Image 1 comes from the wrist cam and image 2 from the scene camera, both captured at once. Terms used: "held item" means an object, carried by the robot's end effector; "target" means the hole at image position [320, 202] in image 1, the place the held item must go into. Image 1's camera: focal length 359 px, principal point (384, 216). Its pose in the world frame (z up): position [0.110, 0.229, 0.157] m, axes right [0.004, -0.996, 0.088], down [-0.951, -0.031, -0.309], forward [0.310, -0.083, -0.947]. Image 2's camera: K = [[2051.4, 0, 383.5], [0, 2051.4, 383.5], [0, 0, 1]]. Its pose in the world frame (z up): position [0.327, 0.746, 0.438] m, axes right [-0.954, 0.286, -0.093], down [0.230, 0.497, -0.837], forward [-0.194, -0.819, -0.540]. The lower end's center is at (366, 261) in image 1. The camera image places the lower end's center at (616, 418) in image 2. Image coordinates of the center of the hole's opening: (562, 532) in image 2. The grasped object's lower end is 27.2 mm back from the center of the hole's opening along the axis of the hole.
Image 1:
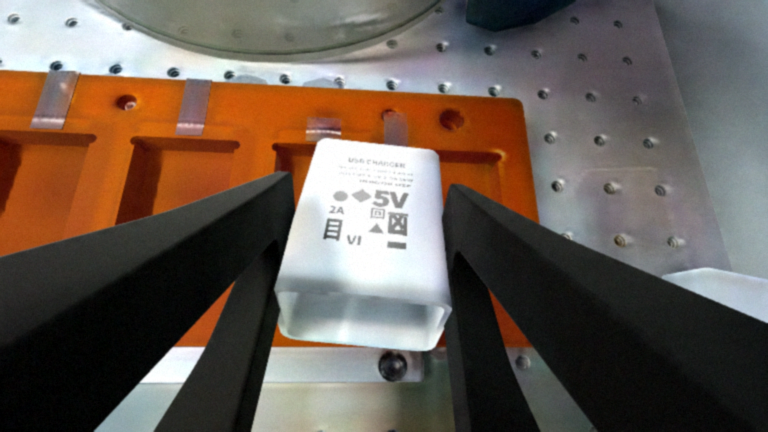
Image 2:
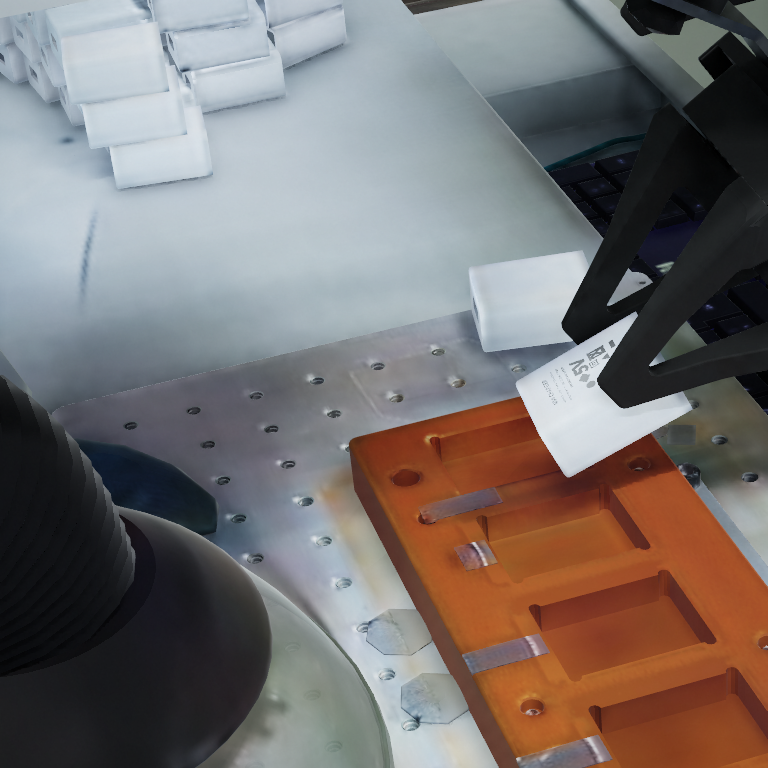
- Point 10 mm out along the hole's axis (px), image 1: (317, 192)
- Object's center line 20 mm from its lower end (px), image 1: (371, 212)
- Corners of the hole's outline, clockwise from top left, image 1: (272, 141), (374, 146), (373, 269), (258, 267)
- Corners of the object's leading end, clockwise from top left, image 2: (541, 425), (661, 357), (694, 411), (568, 481)
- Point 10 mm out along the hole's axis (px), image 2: (560, 507)
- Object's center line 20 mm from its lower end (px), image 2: (591, 376)
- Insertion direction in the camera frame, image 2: [0.09, 0.84, 0.54]
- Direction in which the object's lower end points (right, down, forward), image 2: [0.46, 0.68, 0.57]
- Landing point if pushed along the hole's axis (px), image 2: (618, 486)
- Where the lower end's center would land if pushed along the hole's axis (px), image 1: (363, 276)

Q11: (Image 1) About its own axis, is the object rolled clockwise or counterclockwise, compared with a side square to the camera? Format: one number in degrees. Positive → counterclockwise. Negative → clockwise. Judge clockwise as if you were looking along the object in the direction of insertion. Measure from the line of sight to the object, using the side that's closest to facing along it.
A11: -1

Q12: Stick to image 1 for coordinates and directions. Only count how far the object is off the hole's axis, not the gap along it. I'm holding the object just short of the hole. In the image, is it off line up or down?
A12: down

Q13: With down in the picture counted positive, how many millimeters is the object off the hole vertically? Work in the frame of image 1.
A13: 26 mm

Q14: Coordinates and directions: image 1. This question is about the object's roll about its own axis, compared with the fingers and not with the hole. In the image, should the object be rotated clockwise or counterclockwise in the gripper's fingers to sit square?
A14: counterclockwise

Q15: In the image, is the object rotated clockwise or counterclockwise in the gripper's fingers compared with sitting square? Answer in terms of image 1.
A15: clockwise

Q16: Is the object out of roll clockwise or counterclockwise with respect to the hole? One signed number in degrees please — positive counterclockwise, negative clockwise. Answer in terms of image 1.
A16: -5

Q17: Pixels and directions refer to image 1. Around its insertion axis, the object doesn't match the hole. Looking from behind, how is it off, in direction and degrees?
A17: Clockwise by 5°

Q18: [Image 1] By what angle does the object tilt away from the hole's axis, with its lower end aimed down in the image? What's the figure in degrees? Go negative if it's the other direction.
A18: +23

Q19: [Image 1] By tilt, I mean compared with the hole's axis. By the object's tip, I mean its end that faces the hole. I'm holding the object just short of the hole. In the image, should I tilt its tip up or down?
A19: Up

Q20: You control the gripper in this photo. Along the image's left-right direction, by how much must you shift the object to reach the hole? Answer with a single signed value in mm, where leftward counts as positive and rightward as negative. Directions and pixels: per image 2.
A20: +19 mm

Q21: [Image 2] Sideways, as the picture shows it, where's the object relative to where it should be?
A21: Too far right
